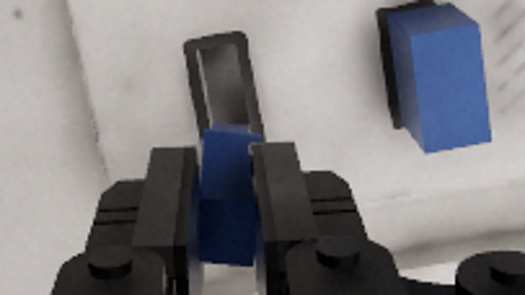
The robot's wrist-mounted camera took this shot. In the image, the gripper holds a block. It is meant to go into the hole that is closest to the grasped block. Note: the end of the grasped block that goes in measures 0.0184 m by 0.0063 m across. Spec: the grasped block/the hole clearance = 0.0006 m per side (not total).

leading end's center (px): (224, 176)
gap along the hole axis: 17 mm
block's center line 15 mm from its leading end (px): (226, 206)
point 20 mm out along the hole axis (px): (225, 135)

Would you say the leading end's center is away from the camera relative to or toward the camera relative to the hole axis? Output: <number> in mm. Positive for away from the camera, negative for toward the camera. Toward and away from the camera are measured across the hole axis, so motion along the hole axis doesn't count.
8

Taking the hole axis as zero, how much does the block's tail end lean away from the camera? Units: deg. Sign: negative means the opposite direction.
-5

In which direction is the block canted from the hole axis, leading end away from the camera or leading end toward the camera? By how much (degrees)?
away, 5°

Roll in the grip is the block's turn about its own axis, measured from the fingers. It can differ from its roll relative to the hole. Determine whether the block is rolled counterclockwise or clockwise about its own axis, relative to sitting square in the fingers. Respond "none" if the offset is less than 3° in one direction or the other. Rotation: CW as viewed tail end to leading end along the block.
clockwise
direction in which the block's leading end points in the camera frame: [-0.02, -0.18, 0.98]

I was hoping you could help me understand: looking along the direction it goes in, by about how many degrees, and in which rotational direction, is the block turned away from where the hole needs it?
16° clockwise
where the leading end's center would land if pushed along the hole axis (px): (224, 140)
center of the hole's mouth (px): (224, 97)
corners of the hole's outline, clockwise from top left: (195, 50), (235, 43), (253, 143), (213, 149)
